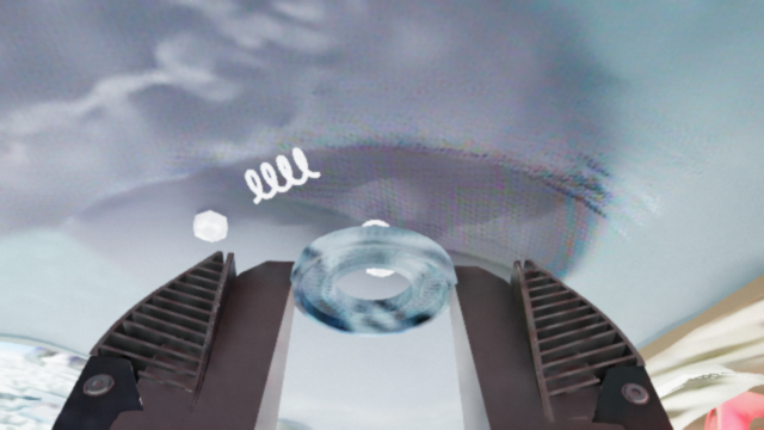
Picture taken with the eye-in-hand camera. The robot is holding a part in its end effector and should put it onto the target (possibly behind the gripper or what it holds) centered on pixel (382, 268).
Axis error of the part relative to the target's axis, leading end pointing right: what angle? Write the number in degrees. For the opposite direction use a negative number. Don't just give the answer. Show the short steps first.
Leading end at [373, 278]
10 mm back along its center line: [373, 307]
If it were straight, that would be at [374, 307]
The difference has a component of 0.4 px left
At about 3.58 px/mm, that's 0.4 / 3.58 = 0.1 mm
Its tail end leans asin(0.1 / 10) = 1° that way, so its leading end points right
Answer: 1

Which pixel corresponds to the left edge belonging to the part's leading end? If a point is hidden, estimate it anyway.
[292, 279]

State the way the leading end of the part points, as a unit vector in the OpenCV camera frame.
[-0.02, -0.74, 0.67]

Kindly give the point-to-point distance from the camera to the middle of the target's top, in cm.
16.8 cm

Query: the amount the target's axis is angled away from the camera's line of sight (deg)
53°

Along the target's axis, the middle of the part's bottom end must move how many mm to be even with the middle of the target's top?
4.8 mm

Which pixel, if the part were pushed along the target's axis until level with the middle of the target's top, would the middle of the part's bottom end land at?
[373, 264]
